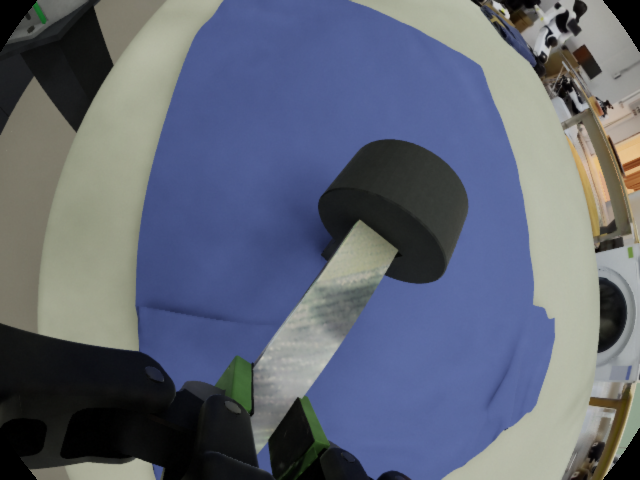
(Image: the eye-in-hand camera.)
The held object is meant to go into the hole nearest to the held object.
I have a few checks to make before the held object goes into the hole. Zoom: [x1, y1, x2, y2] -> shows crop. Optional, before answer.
[210, 180, 450, 420]
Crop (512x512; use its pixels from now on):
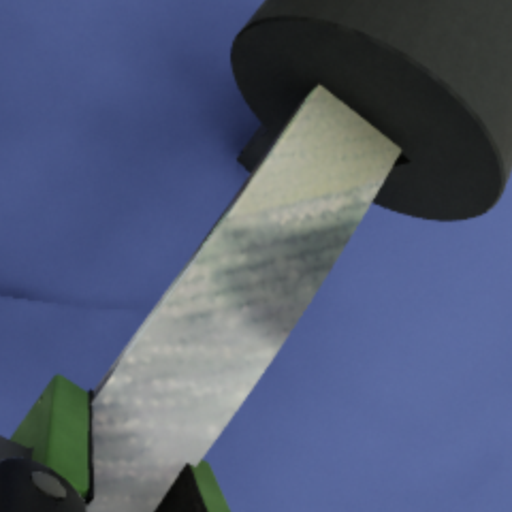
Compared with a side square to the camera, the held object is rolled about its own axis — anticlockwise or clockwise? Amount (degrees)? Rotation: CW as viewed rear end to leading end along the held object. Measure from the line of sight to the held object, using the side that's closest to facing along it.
Clockwise, 12°
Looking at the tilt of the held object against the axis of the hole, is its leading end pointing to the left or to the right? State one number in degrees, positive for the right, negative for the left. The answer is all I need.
0
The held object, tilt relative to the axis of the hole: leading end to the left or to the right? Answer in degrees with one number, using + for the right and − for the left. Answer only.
0
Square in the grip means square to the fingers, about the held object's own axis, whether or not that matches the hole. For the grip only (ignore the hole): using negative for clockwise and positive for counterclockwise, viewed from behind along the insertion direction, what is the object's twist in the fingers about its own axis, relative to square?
5°
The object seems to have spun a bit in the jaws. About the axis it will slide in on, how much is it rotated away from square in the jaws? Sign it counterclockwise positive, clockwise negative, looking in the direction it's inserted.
5°
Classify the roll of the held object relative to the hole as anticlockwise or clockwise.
Anticlockwise
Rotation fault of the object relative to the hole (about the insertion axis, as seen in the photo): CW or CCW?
CCW
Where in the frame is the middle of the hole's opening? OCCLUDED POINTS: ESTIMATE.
(357,134)
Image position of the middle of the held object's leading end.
(349,125)
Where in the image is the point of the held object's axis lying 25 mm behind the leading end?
(287,220)
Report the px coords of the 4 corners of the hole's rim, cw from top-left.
(305,108), (332,93), (411,162), (378,170)
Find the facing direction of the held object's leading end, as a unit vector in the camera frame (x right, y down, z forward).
[0.56, -0.76, 0.32]
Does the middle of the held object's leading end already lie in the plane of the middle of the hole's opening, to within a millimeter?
Yes
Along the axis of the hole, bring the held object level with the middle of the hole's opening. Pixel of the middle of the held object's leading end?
(351,123)
